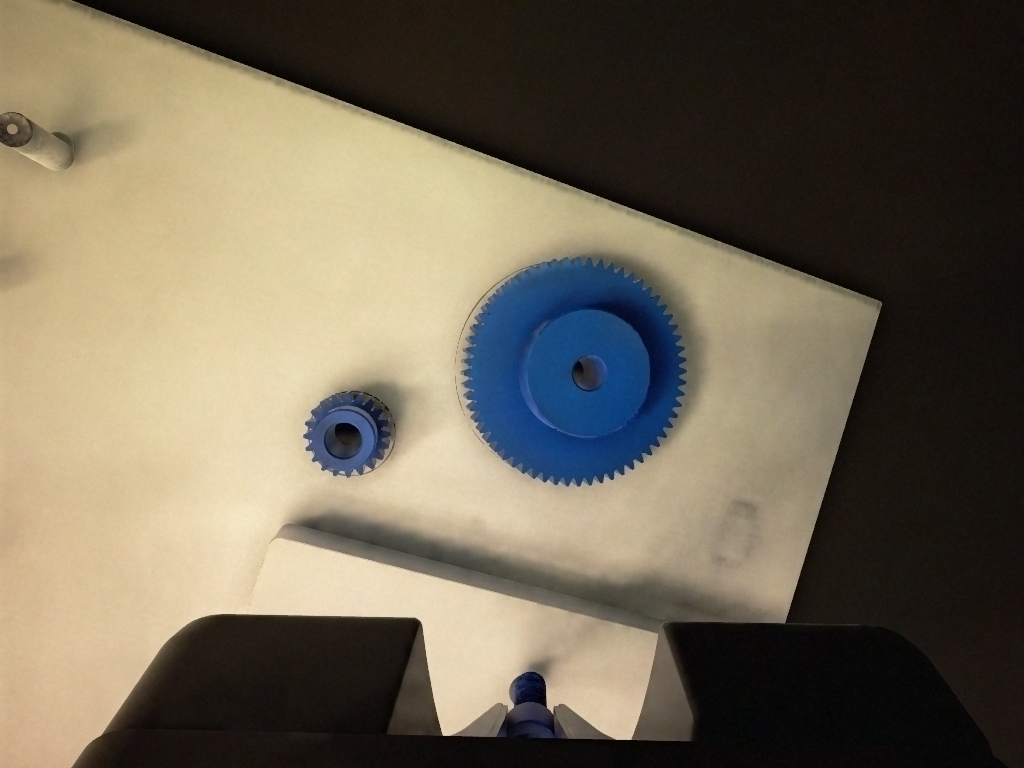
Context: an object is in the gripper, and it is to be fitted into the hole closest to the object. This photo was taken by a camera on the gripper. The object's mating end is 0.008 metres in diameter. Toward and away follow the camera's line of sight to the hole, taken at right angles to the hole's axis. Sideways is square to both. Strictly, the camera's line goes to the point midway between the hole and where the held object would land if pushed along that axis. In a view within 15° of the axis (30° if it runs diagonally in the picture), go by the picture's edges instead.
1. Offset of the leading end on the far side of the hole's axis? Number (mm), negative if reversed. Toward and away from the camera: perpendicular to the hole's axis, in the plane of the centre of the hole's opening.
-3
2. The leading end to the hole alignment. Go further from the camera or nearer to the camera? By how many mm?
further, 3 mm
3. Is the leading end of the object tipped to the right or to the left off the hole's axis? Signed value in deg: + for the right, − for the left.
10.5
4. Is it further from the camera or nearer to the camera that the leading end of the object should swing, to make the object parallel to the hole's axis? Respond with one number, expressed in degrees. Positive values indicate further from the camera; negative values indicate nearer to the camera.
-5.0
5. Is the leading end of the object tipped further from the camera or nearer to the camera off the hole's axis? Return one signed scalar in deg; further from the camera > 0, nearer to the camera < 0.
5.0
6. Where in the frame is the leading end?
x=530, y=685
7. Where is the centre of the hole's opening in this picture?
x=526, y=690
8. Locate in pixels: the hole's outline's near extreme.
x=520, y=675
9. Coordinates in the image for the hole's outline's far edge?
x=532, y=705
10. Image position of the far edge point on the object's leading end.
x=536, y=700
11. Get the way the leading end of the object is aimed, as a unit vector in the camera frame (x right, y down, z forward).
[0.03, -0.02, 1.00]
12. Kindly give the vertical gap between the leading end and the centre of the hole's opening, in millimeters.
4 mm
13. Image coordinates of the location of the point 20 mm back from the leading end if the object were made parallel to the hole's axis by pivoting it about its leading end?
x=547, y=728
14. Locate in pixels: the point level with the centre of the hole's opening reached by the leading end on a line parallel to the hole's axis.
x=527, y=678
